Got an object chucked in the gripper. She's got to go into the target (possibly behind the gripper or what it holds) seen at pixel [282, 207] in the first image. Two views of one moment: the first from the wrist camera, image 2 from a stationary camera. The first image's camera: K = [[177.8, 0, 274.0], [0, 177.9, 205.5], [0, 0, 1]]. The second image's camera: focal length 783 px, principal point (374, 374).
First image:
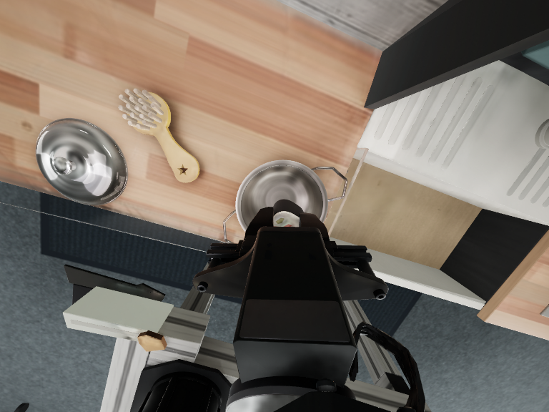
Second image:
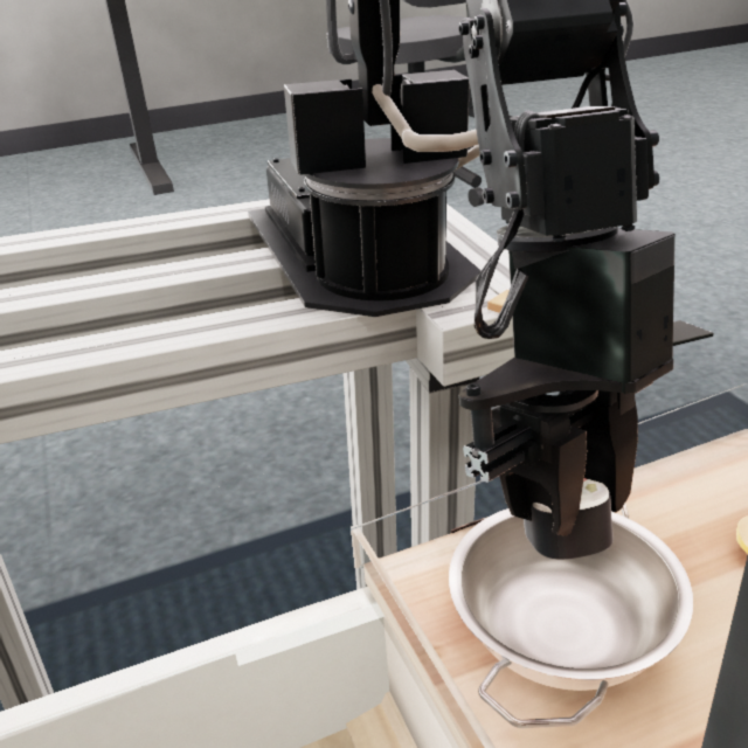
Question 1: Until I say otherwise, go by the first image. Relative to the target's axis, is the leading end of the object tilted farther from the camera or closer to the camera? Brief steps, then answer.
If it were straight, the object would be seen about 20° from end-on
It's seen about 33° from end-on
Its back end leans 33 - 20 = 13° farther from the camera, so its leading end points closer to the camera
Answer: Closer

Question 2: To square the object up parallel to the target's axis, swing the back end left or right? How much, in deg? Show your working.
Leading end at (284, 215)
10 mm back along its center line: (284, 222)
If it were straight, that would be at (285, 219)
The difference has a component of 1.5 px left
At about 1.17 px/mm, that's 1.5 / 1.17 = 1.3 mm
Its back end leans asin(1.3 / 10) = 7° that way, so its leading end points right
Answer: 7° right
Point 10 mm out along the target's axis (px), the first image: (283, 211)
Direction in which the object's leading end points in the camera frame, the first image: [0.05, -0.50, 0.86]
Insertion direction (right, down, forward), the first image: [-0.03, -0.29, 0.96]
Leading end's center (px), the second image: (568, 536)
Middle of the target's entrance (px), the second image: (566, 579)
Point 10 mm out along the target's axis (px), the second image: (567, 560)
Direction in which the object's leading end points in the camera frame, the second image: [0.16, 0.94, 0.30]
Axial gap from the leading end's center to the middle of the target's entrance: 23.0 mm
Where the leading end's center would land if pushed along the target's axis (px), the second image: (565, 579)
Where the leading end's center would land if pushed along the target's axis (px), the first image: (282, 208)
